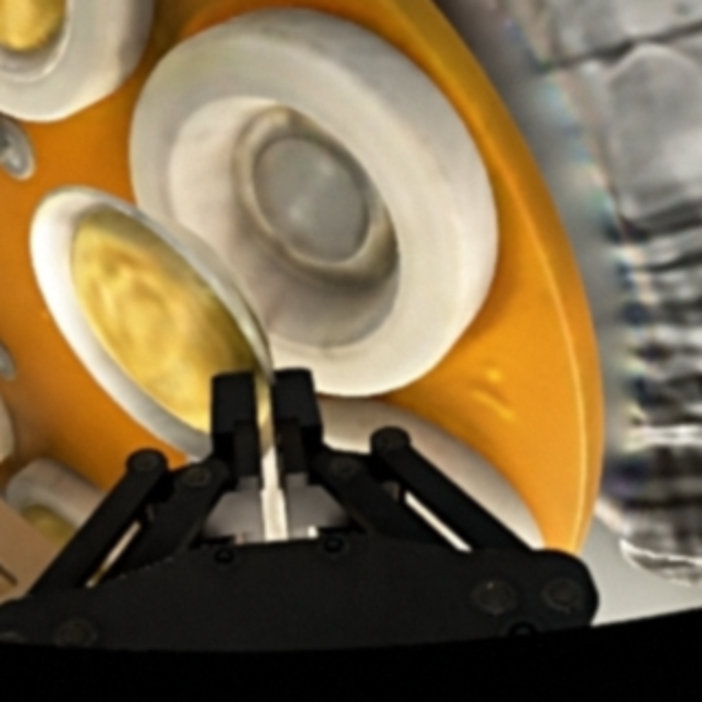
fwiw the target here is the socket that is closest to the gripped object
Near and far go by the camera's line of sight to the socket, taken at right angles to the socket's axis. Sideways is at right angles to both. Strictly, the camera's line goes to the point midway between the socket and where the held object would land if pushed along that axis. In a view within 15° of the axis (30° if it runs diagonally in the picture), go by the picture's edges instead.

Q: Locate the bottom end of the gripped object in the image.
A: (188, 300)
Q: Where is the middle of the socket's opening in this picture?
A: (277, 230)
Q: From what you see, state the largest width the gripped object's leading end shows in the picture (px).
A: 217 px
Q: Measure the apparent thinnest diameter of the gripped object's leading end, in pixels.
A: 107 px
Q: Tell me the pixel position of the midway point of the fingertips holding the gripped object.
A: (260, 375)
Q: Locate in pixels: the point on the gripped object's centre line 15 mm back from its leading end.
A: (142, 339)
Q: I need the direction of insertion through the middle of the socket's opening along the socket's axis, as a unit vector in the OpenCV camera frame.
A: [0.63, -0.39, 0.67]
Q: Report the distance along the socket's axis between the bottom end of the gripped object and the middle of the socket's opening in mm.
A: 34.5 mm
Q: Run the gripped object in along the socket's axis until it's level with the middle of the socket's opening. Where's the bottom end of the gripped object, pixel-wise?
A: (279, 233)
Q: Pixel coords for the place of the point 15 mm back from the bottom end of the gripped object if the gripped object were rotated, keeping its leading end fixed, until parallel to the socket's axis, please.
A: (142, 334)
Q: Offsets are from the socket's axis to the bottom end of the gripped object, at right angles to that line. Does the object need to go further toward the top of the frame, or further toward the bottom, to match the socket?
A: Further toward the top
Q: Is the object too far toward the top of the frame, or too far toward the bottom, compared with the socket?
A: Too far toward the bottom
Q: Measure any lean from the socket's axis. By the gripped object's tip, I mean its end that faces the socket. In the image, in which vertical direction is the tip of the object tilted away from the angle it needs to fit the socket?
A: Up
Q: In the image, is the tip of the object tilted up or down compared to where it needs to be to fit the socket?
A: up
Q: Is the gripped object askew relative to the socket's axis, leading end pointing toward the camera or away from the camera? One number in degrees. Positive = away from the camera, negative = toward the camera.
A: -5
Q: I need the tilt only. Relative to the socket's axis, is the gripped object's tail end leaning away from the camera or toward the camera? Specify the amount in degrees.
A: Away, 5 deg
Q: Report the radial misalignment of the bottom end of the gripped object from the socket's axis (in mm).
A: 0.9 mm
